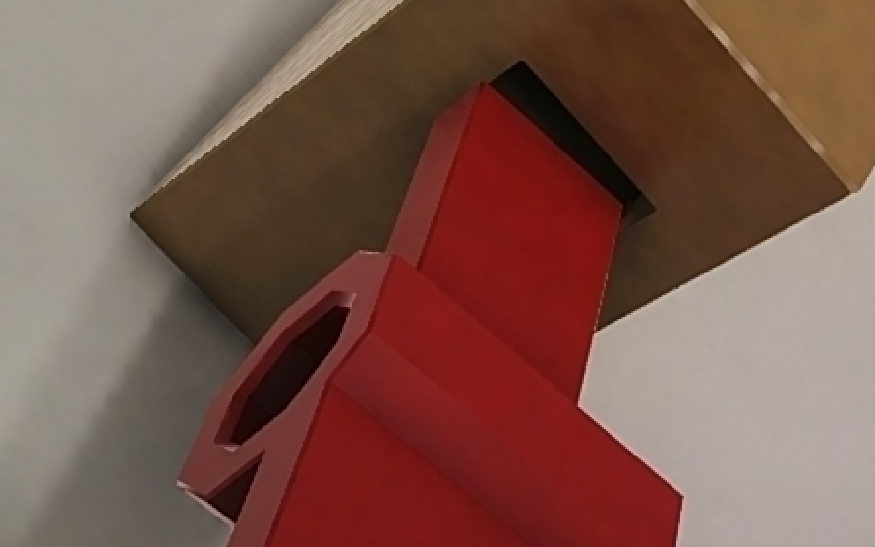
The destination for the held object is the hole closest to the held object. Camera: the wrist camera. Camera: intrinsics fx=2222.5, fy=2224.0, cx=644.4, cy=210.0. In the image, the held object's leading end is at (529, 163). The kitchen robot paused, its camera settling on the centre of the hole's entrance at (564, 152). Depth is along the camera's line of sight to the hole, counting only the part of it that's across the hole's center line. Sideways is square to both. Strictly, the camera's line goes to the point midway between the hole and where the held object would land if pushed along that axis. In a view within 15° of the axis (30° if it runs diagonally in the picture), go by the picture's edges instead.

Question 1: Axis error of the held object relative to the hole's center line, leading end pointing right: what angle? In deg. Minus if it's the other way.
-12
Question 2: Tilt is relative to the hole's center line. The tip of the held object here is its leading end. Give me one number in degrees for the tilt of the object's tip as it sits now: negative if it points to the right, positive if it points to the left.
+12°
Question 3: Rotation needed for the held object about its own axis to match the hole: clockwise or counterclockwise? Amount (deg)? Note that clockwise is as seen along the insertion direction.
1° clockwise
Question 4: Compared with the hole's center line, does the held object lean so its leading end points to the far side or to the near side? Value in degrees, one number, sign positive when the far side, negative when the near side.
14
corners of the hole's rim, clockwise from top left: (471, 94), (522, 59), (658, 210), (604, 241)
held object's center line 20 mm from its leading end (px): (491, 290)
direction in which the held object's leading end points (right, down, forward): [0.12, -0.56, 0.82]
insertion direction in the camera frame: [0.41, -0.58, 0.71]
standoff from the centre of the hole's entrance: 3 mm
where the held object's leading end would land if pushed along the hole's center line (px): (546, 142)
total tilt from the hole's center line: 18°
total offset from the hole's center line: 2 mm
